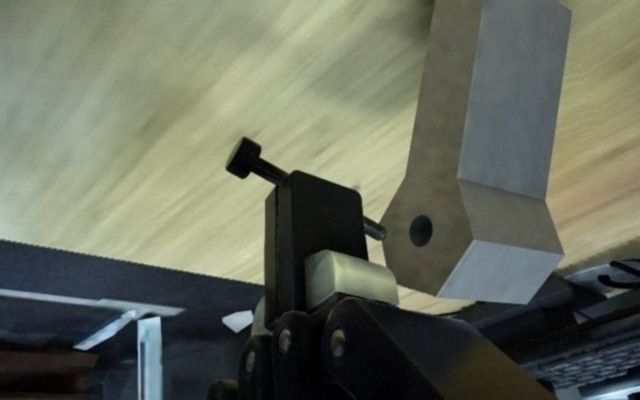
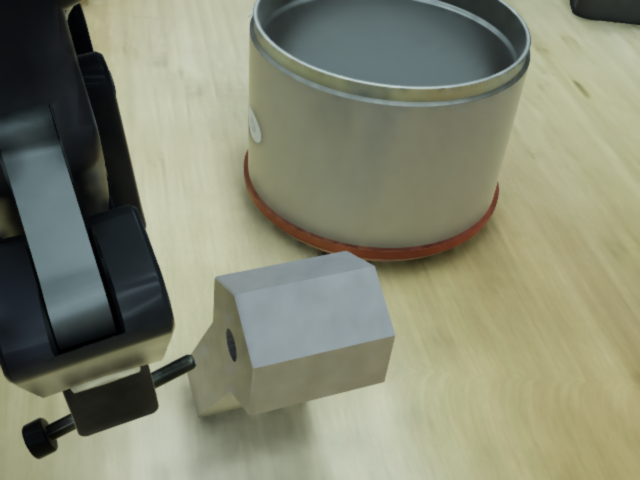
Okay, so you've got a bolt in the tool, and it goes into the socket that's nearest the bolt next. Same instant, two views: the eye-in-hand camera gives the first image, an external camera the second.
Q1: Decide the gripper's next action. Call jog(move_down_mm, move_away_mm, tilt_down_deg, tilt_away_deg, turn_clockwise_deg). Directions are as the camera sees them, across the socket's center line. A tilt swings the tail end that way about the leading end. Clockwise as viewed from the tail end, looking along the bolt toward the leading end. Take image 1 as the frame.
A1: jog(-2.9, -2.2, 18, -12, 0)
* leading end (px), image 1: [383, 235]
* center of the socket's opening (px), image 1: [420, 230]
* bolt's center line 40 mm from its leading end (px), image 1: [258, 166]
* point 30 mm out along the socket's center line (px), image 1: [335, 216]
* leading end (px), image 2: [193, 359]
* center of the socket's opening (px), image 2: [231, 345]
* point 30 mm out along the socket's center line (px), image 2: [120, 369]
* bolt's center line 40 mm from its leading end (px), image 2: [55, 430]
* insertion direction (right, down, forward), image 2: [0.93, -0.18, 0.33]
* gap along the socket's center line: 11.4 mm
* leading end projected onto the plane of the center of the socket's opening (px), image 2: [235, 350]
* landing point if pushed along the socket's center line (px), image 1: [413, 240]

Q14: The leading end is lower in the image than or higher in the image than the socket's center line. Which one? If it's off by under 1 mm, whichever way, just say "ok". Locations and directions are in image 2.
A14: lower

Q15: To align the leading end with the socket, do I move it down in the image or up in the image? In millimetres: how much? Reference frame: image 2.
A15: up, 1.7 mm
